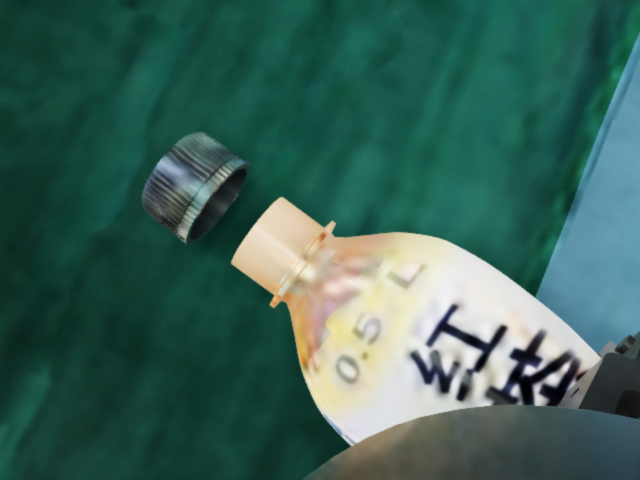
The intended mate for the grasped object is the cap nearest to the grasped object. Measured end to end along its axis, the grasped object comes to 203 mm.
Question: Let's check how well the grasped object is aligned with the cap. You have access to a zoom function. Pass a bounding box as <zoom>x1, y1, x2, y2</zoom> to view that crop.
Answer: <zoom>120, 100, 490, 470</zoom>
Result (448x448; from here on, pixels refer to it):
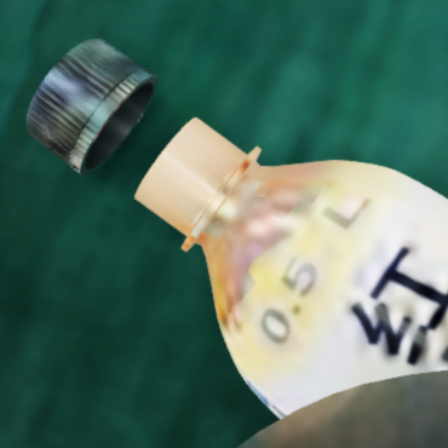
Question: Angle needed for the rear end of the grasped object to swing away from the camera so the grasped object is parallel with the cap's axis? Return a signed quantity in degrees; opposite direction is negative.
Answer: 0
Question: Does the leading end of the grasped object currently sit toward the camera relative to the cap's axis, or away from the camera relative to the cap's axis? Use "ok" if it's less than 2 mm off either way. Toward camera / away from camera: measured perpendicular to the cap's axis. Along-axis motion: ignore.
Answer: ok
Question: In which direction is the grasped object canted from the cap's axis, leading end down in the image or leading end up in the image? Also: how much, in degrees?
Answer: 0°
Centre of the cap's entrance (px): [119, 125]
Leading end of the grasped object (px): [165, 157]
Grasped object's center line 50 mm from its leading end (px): [333, 279]
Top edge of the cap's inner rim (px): [151, 82]
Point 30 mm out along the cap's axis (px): [219, 197]
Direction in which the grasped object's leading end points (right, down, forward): [-0.81, -0.59, 0.02]
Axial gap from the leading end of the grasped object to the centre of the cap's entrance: 13.8 mm
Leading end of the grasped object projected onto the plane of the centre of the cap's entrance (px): [119, 124]
